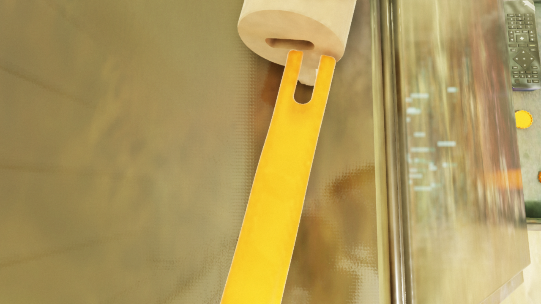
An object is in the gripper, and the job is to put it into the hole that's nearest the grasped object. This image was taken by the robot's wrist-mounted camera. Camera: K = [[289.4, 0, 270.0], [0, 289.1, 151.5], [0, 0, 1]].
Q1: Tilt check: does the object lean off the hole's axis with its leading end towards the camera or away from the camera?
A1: away
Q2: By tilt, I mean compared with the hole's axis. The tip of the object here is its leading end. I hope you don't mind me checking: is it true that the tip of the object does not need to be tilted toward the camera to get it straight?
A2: No
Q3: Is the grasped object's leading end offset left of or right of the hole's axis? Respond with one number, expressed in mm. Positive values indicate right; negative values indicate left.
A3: 10.8
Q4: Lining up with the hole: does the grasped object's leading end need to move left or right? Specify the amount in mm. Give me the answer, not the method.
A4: left, 10.8 mm
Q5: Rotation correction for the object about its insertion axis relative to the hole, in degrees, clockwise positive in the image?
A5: -14
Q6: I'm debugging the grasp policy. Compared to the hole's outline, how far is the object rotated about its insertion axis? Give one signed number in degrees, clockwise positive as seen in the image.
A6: 14°
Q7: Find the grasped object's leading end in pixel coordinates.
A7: (312,54)
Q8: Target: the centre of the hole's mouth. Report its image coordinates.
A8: (289,44)
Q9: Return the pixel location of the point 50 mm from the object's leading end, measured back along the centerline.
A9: (286,163)
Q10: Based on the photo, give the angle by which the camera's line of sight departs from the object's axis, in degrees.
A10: 54°
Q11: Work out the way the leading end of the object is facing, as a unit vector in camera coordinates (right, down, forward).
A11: [0.24, -0.93, 0.28]
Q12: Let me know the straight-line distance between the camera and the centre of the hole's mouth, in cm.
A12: 13.6 cm
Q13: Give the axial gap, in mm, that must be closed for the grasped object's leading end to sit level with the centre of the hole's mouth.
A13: 2.7 mm
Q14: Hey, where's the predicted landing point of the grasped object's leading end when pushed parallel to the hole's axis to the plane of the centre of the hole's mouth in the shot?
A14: (313,49)
